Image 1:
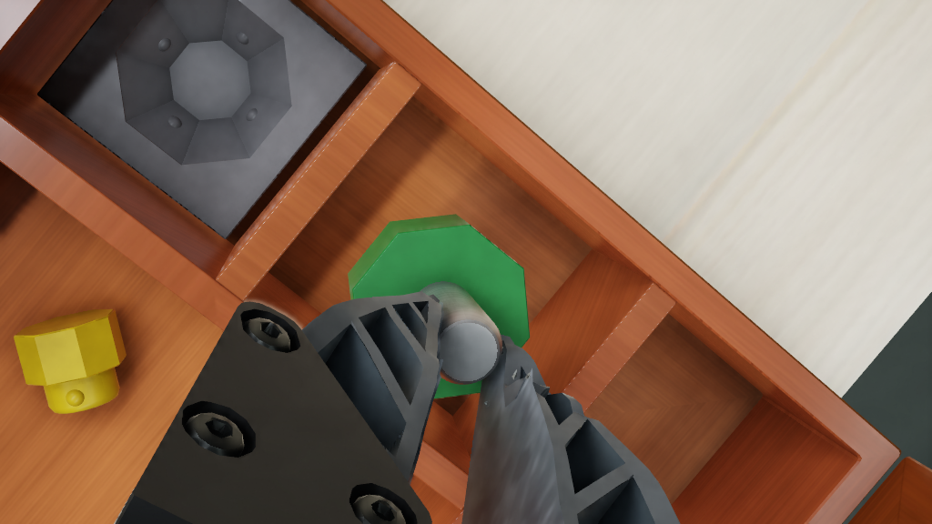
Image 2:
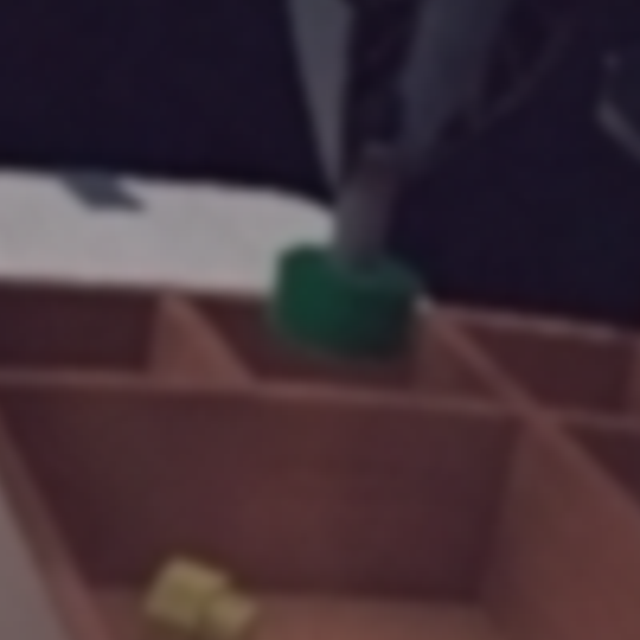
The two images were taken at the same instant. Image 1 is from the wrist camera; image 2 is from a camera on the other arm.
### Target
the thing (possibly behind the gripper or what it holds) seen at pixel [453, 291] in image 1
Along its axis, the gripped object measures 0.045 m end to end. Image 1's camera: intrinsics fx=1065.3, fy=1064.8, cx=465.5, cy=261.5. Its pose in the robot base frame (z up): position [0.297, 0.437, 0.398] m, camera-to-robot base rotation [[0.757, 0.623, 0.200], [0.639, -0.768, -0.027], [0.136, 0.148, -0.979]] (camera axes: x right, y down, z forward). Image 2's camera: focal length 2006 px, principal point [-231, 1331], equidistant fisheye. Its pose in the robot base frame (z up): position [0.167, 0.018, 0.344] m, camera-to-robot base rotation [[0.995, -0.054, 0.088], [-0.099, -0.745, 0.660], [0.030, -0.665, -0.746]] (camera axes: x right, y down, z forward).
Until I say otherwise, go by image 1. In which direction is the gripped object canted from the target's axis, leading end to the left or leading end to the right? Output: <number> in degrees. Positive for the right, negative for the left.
-1
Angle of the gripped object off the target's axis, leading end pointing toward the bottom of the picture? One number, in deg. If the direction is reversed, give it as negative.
0
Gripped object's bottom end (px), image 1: [430, 295]
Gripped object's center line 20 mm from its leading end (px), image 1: [444, 317]
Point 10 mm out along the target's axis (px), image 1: [460, 301]
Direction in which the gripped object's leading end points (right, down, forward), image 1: [-0.15, -0.15, 0.98]
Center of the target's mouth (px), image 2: [346, 346]
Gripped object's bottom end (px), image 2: [338, 337]
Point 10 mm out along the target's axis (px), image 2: [353, 306]
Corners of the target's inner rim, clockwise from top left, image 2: [186, 297], [425, 318], [513, 404], [255, 381]
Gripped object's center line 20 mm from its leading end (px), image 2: [354, 254]
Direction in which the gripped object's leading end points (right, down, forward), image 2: [-0.04, 0.67, 0.74]
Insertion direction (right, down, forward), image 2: [-0.03, 0.66, 0.75]
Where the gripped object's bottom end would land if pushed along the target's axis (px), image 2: [336, 350]
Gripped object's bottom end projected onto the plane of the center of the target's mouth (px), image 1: [428, 292]
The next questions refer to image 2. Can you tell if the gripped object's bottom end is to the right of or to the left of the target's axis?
Left
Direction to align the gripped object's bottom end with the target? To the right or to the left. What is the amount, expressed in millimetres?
2.0 mm right
